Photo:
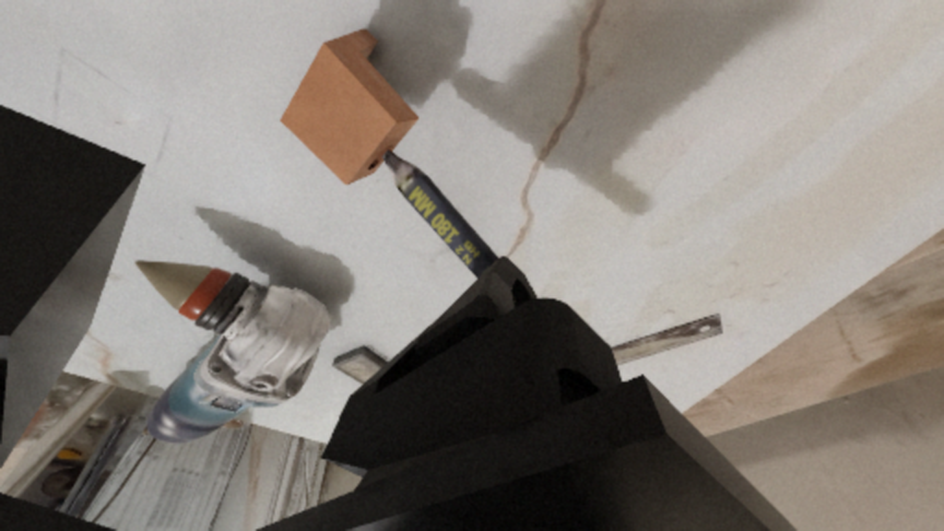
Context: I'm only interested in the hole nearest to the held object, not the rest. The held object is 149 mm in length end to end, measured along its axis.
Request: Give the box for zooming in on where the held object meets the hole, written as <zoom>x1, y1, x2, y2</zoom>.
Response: <zoom>340, 110, 530, 300</zoom>
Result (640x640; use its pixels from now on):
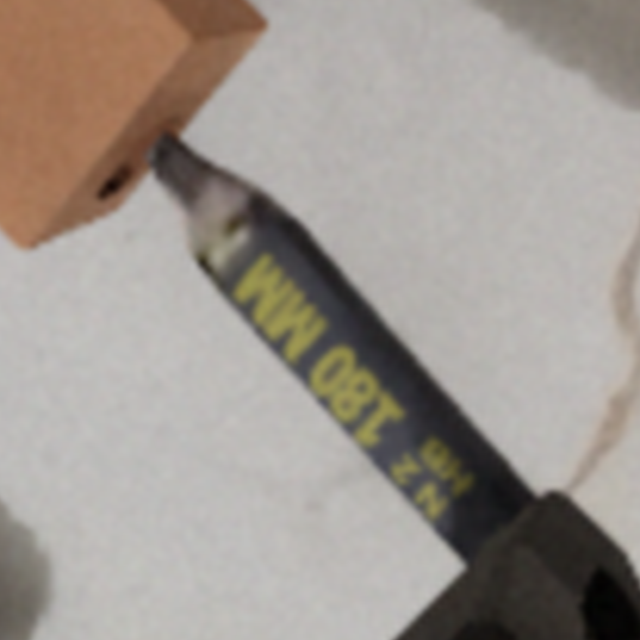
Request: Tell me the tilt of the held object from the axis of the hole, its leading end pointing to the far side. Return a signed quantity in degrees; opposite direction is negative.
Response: 4
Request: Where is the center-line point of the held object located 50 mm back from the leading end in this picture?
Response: [427, 450]
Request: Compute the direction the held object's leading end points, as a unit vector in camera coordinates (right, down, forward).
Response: [-0.66, -0.74, -0.15]
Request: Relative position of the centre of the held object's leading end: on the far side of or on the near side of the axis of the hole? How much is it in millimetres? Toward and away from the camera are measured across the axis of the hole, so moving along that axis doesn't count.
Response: Can't tell exactly from this view: somewhere between 7 mm to the near side and 8 mm to the far side. I'd look again from closer, or from another side.
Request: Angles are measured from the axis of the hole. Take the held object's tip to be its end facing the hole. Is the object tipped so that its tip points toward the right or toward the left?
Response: Its tip points toward the right.
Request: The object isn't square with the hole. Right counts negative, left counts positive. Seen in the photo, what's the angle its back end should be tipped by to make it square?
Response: -2°
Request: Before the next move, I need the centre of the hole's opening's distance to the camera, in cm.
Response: 14.5 cm
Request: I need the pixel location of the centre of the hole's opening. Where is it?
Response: [136, 159]
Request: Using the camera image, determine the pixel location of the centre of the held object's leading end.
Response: [156, 143]
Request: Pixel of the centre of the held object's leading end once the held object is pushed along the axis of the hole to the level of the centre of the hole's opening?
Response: [150, 137]
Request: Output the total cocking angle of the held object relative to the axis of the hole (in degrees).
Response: 5 degrees
